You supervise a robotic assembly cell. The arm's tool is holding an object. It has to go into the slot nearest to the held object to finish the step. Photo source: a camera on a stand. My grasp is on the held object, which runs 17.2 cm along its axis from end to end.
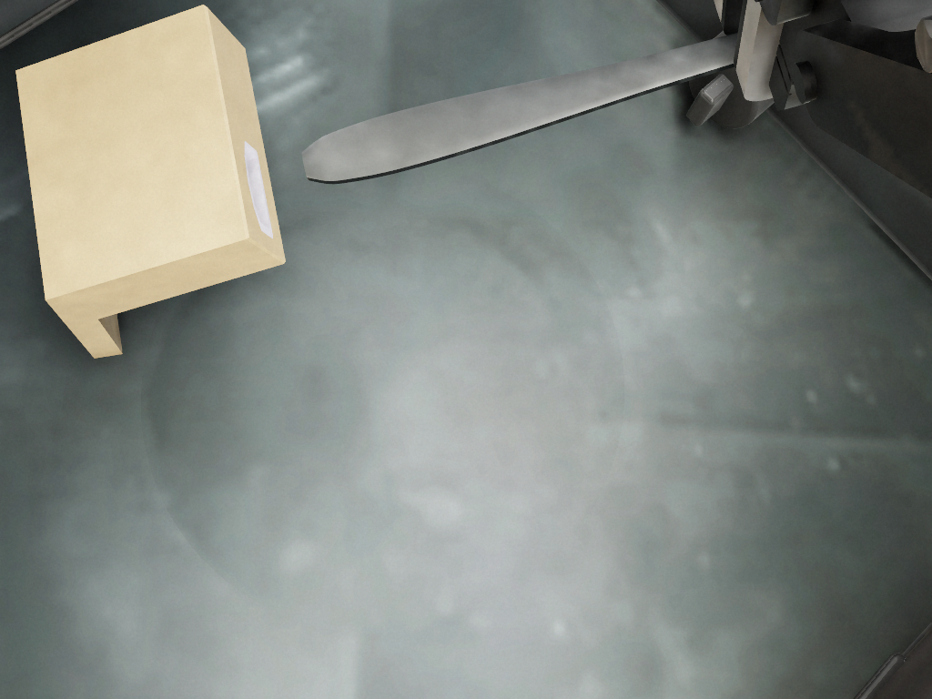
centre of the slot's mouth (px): (256, 188)
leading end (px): (304, 166)
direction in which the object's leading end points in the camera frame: [-0.97, 0.24, 0.09]
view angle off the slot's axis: 72 deg
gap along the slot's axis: 11.4 mm
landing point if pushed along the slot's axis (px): (247, 184)
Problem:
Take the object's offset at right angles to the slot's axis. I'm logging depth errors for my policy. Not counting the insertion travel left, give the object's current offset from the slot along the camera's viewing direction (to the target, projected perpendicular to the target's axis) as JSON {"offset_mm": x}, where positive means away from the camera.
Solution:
{"offset_mm": -4.2}
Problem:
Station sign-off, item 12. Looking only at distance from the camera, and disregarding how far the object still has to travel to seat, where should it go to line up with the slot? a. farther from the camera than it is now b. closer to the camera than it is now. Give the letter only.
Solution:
a
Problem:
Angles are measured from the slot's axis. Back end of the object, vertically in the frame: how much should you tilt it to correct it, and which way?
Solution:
2°, up
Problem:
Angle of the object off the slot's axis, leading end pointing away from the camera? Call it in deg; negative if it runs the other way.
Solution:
-4
